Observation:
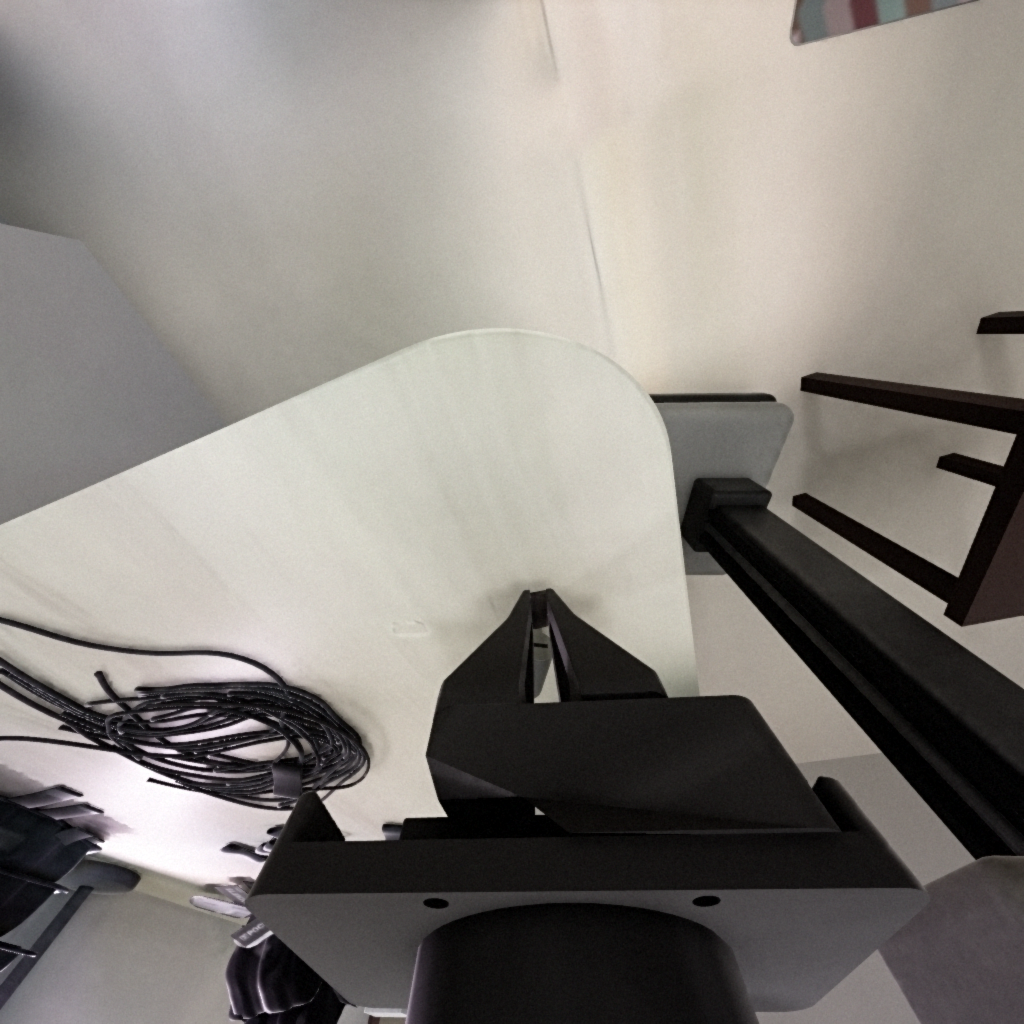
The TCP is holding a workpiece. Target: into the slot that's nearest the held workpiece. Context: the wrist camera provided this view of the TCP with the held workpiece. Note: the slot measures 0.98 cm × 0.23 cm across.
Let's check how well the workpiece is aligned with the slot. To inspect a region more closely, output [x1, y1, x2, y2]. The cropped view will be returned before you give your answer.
[490, 580, 590, 680]
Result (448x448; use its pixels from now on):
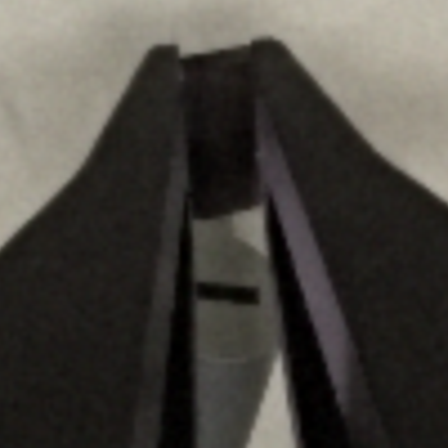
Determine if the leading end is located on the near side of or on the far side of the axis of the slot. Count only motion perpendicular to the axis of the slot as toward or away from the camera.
Near side
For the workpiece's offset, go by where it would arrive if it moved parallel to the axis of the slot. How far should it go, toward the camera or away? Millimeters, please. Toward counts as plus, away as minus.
-2.9 mm
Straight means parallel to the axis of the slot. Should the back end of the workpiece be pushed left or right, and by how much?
Right, 17°
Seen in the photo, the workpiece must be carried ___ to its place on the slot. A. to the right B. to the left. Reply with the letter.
A
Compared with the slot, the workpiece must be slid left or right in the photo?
Right
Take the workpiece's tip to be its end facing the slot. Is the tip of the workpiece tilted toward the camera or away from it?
toward
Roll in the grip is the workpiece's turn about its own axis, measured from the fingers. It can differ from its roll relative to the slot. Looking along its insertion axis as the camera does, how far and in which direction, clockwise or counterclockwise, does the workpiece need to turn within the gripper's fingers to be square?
It needs to turn 9° clockwise in the fingers.
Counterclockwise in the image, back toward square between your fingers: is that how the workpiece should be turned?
No
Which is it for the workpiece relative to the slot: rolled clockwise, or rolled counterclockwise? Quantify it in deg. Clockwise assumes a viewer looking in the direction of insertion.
9 degrees counterclockwise
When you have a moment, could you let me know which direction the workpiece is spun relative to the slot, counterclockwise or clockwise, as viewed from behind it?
Counterclockwise
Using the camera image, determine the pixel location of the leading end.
[227, 211]
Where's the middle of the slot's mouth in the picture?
[217, 292]
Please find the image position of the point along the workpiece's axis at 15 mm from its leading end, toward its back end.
[216, 96]
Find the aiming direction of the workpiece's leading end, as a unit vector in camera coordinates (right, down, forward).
[0.11, 0.93, 0.35]
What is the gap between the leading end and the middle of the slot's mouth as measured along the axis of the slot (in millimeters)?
16.0
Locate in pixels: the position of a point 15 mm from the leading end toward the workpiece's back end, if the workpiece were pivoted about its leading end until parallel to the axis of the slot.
[255, 112]
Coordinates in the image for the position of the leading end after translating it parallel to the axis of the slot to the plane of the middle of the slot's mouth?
[199, 307]
